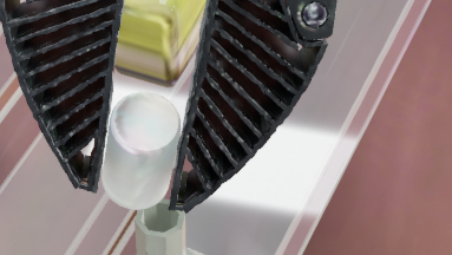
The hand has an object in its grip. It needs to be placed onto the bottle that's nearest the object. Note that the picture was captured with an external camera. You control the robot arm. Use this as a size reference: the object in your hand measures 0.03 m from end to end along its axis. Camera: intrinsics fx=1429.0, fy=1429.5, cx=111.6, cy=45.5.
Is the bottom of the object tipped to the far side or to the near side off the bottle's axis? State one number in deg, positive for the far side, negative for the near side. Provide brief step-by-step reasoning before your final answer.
Bottom at (135, 178)
30 mm back along its center line: (145, 121)
If it were straight, that would be at (131, 91)
The difference has a component of 26.6 px to the near side
At about 3.3 px/mm, that's 26.6 / 3.3 = 8.1 mm
Its upper end leans asin(8.1 / 30) = 16° that way, so its bottom points to the far side
=> 16
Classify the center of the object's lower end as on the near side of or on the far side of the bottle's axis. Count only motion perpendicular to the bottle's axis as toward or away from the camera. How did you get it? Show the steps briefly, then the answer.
Bottom at (135, 178), bottle at (160, 217)
Gap along the axis ≈ 8.3 mm
Pushed straight on, it lands at (136, 200)
Its miss has a component of 17.7 px to the far side
Scale that way ≈ 3.25 px/mm
Offset = 17.7 / 3.25 = 5.4 mm
=> Far side
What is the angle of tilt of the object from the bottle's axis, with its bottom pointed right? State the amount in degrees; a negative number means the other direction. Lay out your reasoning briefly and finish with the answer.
Bottom at (135, 178)
30 mm back along its center line: (145, 121)
If it were straight, that would be at (131, 91)
The difference has a component of 13.3 px right
At about 4.51 px/mm, that's 13.3 / 4.51 = 2.9 mm
Its upper end leans asin(2.9 / 30) = 6° that way, so its bottom points left
=> -6
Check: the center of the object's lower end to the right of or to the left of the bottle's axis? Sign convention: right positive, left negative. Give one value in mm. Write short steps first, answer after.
Bottom at (135, 178), bottle at (160, 217)
Gap along the axis ≈ 8.3 mm
Pushed straight on, it lands at (136, 200)
Its miss has a component of 22.4 px left
Scale that way ≈ 4.16 px/mm
Offset = 22.4 / 4.16 = 5.4 mm
=> -5.4
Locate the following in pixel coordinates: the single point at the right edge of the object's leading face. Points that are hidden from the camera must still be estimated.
(169, 178)
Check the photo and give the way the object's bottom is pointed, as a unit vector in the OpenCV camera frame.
[-0.06, 0.50, 0.86]
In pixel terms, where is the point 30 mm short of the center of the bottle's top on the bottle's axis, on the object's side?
(157, 133)
